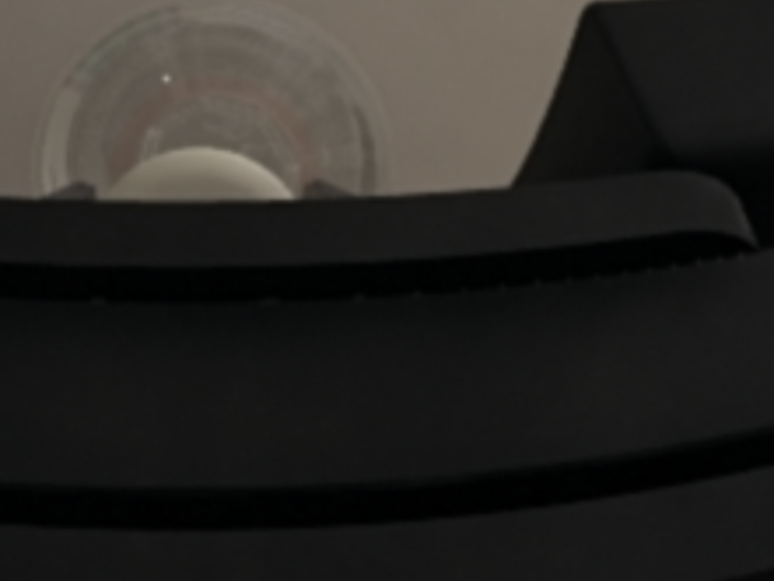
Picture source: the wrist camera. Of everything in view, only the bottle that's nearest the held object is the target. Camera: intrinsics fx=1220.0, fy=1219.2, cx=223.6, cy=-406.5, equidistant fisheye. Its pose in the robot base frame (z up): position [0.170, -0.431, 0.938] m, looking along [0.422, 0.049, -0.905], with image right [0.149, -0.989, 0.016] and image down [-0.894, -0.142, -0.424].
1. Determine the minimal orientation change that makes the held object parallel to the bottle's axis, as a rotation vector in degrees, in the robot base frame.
[0, -1, 0]
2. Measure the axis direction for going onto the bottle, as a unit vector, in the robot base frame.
[0.00, 0.00, -1.00]
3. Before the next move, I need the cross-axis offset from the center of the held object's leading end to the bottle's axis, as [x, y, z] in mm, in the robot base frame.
[9.9, -0.8, 0.0]
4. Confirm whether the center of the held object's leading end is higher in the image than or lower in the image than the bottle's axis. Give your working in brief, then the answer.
Leading end at (199, 251), bottle at (216, 179)
Gap along the axis ≈ 8.4 mm
Pushed straight on, it lands at (199, 245)
Its miss has a component of 67.0 px toward the bottom of the picture
Scale that way ≈ 6.91 px/mm
Offset = 67.0 / 6.91 = 9.7 mm
Final answer: Lower
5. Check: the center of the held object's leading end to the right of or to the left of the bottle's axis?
Left
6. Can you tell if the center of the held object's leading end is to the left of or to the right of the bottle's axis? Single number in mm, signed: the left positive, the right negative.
2.3
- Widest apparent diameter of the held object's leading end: 217 px
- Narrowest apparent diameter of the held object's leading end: 204 px
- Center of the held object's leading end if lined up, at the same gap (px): (216, 181)
